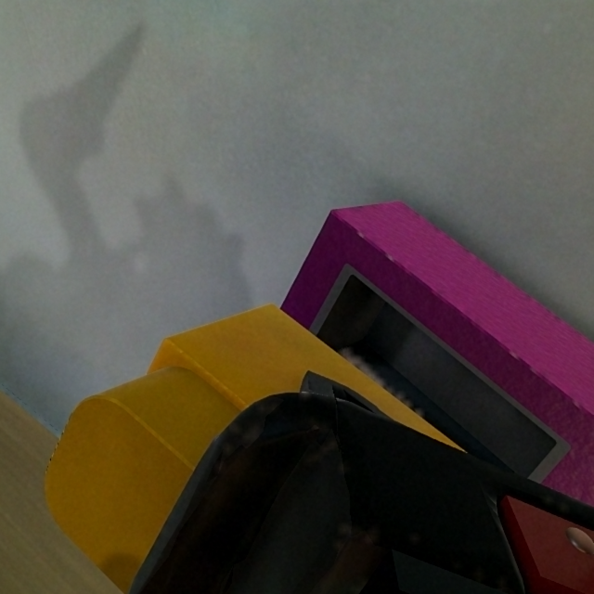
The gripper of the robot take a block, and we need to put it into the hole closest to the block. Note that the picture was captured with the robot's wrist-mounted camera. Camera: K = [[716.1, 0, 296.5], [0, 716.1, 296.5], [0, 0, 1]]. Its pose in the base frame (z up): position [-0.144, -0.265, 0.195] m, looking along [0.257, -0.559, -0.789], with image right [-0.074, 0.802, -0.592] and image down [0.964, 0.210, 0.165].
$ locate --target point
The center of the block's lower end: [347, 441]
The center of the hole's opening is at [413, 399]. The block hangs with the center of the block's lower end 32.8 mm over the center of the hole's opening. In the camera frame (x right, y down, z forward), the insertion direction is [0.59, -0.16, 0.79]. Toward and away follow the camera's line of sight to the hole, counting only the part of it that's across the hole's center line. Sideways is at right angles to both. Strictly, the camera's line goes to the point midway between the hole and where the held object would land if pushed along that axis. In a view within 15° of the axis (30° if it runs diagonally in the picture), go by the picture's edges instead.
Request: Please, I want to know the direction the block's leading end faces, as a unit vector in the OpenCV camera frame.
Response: [0.46, -0.15, 0.88]

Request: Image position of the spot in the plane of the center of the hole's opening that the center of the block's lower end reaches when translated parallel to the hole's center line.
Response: [416, 399]

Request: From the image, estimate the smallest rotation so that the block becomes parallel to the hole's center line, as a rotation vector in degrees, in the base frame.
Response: [9, 2, 0]

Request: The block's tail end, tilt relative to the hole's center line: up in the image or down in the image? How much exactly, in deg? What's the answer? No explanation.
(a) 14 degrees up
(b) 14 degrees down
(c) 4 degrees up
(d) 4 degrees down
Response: d

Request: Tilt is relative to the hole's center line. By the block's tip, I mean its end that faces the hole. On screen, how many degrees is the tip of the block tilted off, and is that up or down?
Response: 4°, up

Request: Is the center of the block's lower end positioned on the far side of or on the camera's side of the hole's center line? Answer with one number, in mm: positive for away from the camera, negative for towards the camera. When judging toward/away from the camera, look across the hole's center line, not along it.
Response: -0.9

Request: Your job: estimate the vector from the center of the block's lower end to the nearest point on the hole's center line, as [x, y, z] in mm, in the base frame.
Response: [0.4, -0.8, 0.0]

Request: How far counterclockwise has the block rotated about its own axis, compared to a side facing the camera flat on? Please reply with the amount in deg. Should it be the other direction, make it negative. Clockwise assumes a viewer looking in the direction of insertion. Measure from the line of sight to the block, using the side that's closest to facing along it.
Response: 14

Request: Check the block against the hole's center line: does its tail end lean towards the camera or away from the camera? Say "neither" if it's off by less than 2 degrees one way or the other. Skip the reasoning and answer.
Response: towards

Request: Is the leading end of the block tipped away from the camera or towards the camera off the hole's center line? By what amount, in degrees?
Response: 8 degrees away

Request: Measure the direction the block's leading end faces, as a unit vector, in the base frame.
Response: [0.04, -0.15, -0.99]

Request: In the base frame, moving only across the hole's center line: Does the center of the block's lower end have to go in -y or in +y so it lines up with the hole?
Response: -y

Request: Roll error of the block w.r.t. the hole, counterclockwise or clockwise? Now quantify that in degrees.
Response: 1 degree counterclockwise

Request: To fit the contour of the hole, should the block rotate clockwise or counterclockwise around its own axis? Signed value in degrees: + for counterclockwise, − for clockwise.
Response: -1
